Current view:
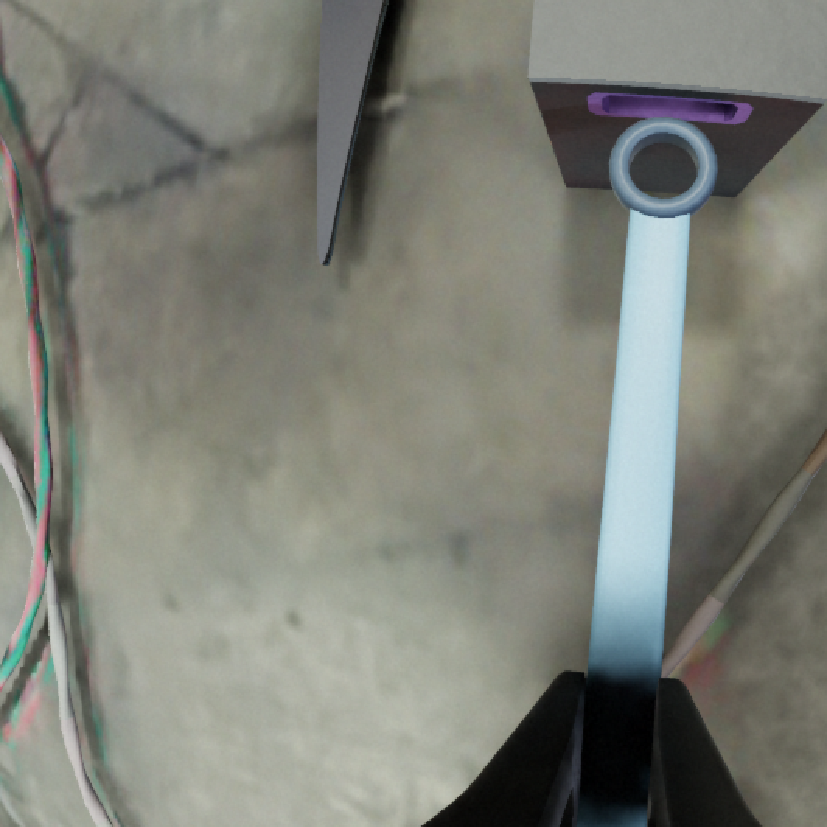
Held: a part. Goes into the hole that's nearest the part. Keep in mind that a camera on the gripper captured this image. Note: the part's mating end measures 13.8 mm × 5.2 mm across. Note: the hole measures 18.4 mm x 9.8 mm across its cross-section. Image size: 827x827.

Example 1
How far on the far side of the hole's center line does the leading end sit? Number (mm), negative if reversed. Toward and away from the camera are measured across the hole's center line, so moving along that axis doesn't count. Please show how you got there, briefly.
Leading end at [666, 120], hole at [669, 108]
Gap along the axis ≈ 3.2 mm
Pushed straight in, it lands at [668, 97]
Its miss has a component of 11.0 px toward the camera
Scale that way ≈ 1.98 px/mm
Offset = 11.0 / 1.98 = 5.6 mm
=> -5.6
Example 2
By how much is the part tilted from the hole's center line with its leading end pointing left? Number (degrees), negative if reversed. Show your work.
Leading end at [666, 120]
50 mm back along its center line: [637, 505]
If it were straight, that would be at [645, 499]
The difference has a component of 7.4 px left
At about 7.77 px/mm, that's 7.4 / 7.77 = 1.0 mm
Its back end leans asin(1.0 / 50) = 1° that way, so its leading end points right
=> -1
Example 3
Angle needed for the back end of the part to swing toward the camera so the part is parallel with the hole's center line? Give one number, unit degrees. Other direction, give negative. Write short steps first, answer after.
If it were straight, the part would be seen about 75° from end-on
It's seen about 69° from end-on
Its back end leans 75 - 69 = 6° toward the camera, so its leading end points away from the camera
=> -6
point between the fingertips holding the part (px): [619, 708]
